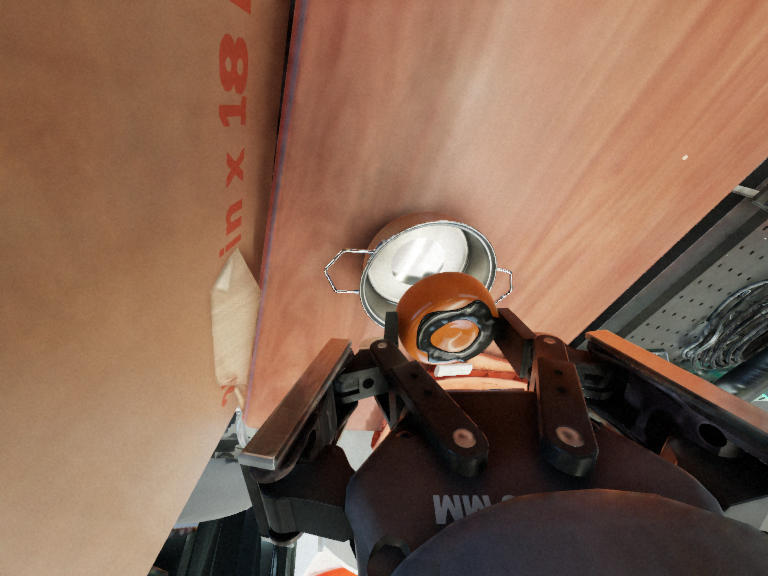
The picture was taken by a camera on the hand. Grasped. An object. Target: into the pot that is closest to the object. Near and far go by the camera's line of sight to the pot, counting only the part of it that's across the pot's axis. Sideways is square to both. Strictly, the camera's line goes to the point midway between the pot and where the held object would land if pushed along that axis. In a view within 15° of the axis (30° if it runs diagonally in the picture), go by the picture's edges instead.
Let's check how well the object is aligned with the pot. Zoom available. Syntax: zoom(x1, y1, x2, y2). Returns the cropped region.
zoom(310, 120, 570, 380)
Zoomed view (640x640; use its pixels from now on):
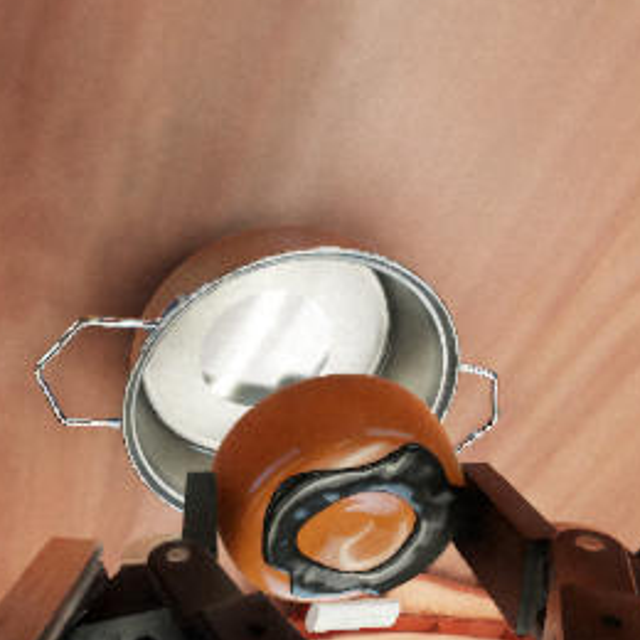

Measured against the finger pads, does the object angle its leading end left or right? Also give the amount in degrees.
left, 9 degrees
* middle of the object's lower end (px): (318, 461)
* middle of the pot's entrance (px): (293, 410)
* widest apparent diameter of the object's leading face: 223 px
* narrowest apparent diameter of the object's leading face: 156 px
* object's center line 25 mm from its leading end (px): (351, 532)
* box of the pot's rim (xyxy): [126, 253, 453, 525]
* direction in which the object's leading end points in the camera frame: [-0.15, -0.60, 0.79]
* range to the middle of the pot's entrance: 19.6 cm
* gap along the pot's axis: 22.6 mm
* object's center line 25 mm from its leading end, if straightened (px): (351, 532)
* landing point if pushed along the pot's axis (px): (294, 409)
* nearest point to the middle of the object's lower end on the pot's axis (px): (317, 462)
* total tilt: 1 degree
